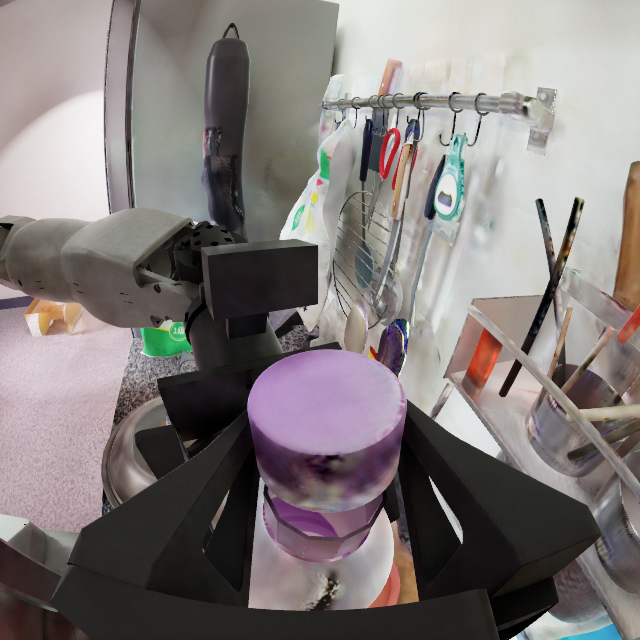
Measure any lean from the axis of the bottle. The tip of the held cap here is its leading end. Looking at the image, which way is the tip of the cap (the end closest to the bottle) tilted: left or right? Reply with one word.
right
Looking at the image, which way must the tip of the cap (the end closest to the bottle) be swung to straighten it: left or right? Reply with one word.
left
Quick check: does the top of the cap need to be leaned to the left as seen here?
No.
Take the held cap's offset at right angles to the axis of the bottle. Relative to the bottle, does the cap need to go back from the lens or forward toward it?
Forward toward the lens, 9.7 mm.
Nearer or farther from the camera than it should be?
farther
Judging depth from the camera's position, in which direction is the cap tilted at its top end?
Away from the camera's position
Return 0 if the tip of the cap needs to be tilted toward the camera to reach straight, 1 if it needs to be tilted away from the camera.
1
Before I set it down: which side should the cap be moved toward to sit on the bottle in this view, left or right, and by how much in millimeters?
Right, 2.4 millimeters
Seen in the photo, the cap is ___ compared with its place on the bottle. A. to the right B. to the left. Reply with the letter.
B
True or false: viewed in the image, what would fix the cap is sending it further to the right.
True
